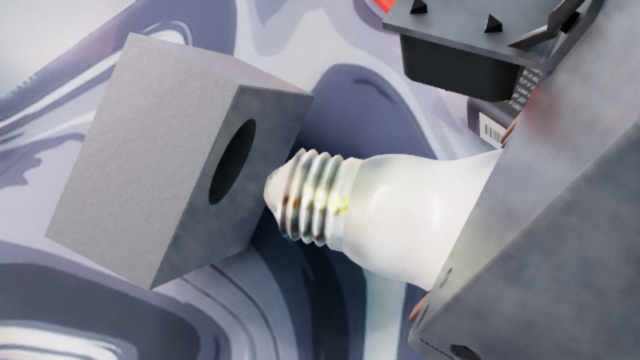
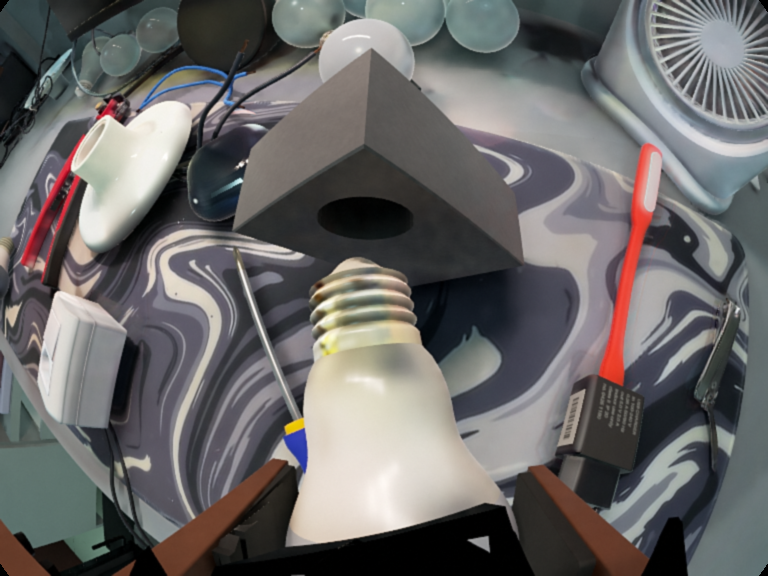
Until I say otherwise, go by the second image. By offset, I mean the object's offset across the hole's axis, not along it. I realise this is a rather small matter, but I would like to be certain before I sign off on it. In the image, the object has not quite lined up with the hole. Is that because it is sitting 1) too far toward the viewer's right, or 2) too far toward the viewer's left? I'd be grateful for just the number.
2
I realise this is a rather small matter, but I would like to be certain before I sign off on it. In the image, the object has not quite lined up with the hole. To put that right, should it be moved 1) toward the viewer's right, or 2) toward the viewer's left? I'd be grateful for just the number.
1
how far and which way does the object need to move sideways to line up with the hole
2.3 mm right
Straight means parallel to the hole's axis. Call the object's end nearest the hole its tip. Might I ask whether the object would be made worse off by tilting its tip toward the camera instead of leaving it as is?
No
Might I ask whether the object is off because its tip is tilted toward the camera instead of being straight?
No
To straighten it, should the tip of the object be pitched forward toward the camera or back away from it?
The tip should be pitched forward toward the camera.
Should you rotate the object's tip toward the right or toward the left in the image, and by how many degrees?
Toward the right, 9.8°
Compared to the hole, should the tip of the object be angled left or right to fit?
Right.
